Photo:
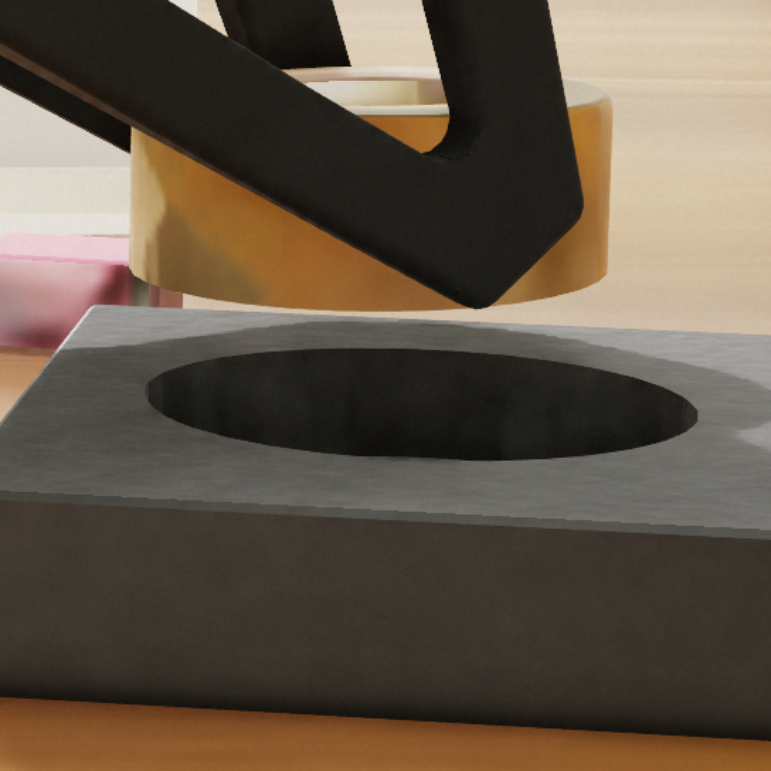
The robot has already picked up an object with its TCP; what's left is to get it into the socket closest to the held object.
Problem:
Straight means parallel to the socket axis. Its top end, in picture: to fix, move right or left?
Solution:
right
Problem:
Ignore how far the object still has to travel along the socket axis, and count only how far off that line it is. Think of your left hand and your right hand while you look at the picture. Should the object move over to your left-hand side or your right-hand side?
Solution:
It should move over to the right-hand side.
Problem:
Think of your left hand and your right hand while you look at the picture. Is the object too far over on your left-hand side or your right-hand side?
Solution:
It's too far over on the left-hand side.
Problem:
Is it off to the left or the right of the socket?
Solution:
left
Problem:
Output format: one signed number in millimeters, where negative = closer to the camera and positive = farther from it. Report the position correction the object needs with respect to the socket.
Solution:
-20.0
